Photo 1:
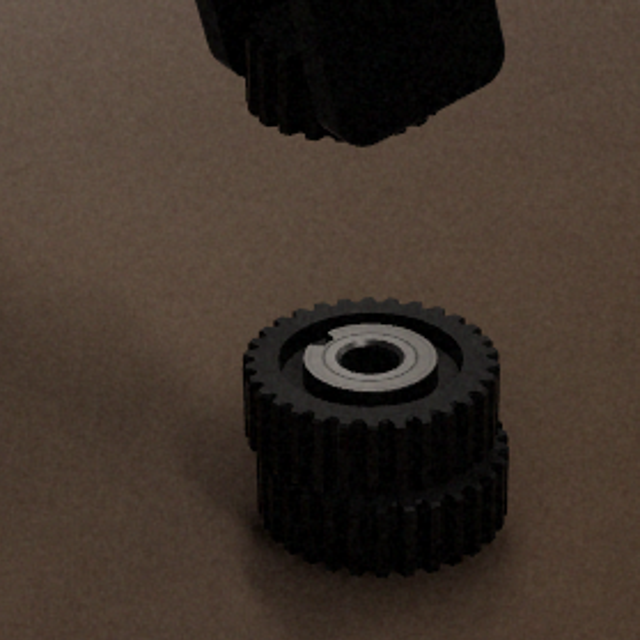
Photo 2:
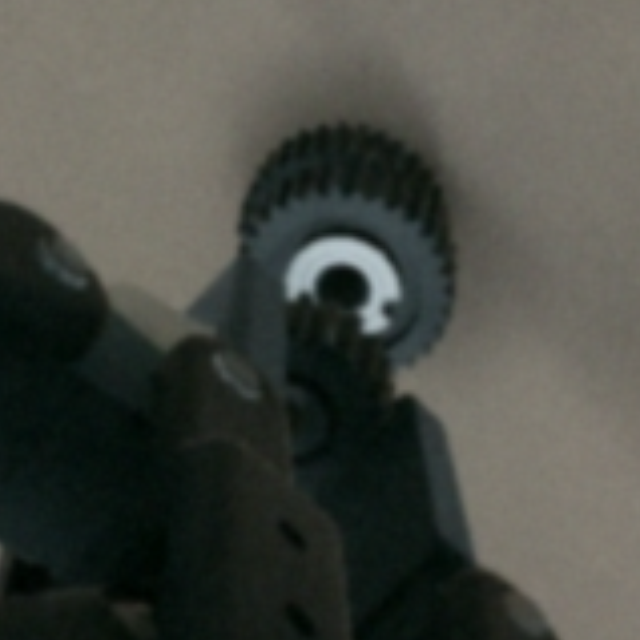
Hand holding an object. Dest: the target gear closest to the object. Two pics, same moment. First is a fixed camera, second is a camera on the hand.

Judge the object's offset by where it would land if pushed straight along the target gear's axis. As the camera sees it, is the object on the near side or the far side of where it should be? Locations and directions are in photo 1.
the near side

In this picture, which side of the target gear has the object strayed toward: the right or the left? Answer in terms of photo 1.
It has strayed toward the left.

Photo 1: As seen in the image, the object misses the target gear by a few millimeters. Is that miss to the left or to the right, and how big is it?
To the left, 2.8 mm
